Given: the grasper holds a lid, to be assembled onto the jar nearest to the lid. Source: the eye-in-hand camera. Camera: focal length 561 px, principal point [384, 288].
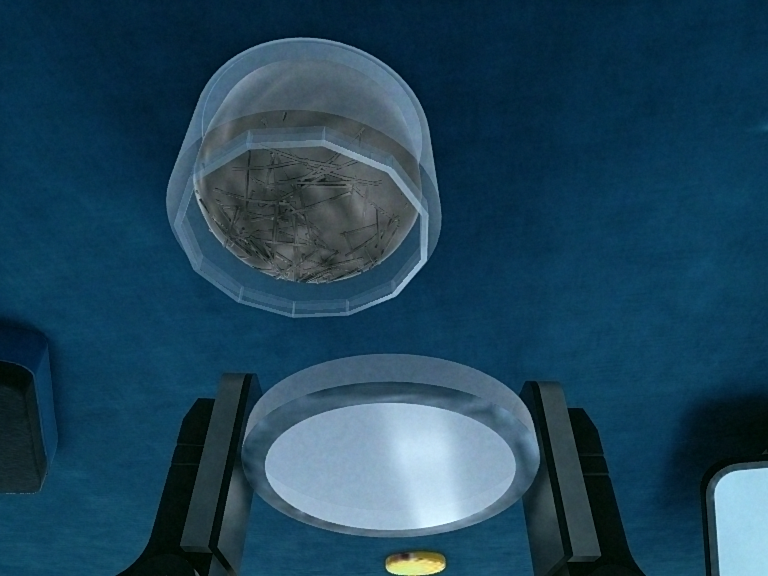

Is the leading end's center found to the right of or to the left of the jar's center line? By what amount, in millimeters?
19 mm right
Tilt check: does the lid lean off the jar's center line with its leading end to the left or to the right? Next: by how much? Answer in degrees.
2 degrees right
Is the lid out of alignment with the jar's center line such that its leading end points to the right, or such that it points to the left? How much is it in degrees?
2 degrees right
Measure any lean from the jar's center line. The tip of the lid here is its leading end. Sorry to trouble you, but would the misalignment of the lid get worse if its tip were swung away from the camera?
Yes
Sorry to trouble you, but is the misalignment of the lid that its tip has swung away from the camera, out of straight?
Yes
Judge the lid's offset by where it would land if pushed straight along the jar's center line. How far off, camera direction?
26 mm too far from the camera.
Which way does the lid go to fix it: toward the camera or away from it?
Toward the camera, 26 mm.
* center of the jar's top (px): [305, 243]
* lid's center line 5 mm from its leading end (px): [390, 466]
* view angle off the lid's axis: 59 degrees
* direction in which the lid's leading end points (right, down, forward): [0.01, -0.68, 0.73]
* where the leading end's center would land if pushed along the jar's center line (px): [385, 316]
